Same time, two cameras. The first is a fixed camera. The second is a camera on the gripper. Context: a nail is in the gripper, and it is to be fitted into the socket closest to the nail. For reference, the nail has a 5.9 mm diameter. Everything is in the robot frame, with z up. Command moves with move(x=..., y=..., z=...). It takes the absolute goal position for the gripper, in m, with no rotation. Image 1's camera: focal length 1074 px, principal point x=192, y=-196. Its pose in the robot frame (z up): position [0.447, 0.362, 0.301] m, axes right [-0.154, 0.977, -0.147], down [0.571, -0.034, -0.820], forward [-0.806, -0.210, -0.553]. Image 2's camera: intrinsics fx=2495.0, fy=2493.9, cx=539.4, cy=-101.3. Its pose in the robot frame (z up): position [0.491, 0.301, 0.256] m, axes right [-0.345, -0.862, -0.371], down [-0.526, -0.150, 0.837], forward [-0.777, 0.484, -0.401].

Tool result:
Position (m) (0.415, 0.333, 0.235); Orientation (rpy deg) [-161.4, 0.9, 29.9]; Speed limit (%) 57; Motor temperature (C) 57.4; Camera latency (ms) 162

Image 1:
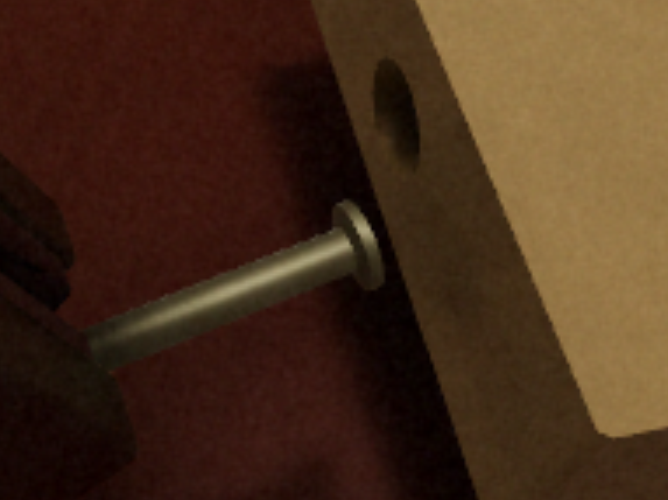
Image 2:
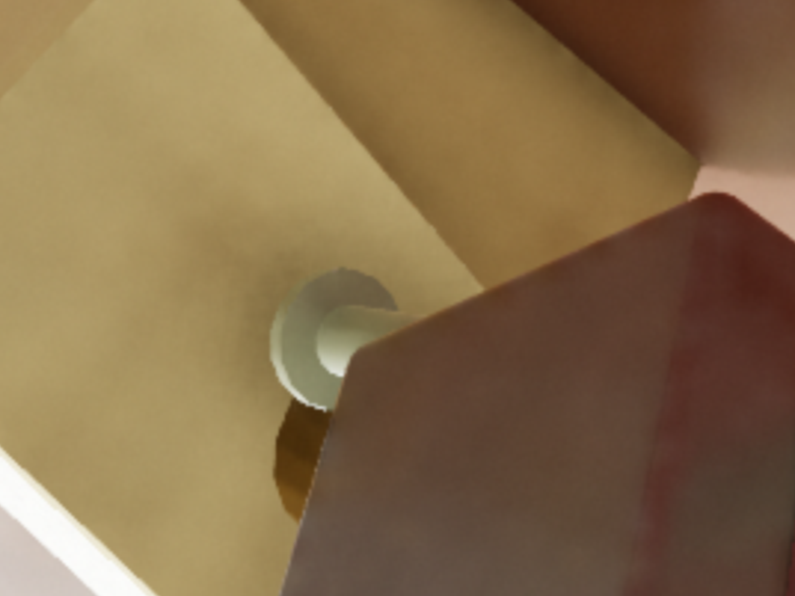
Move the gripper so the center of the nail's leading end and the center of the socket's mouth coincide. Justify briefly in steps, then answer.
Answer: Now at (0.415, 0.333, 0.235)
Move by (-0.009, 0.002, 0.002)
x: 0.415 - 0.009 = 0.406
y: 0.333 + 0.002 = 0.335
z: 0.235 + 0.002 = 0.237
Final answer: move(x=0.406, y=0.335, z=0.237)
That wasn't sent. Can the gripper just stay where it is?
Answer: move(x=0.415, y=0.333, z=0.235)
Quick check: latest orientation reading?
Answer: [-161.4, 0.9, 29.9]
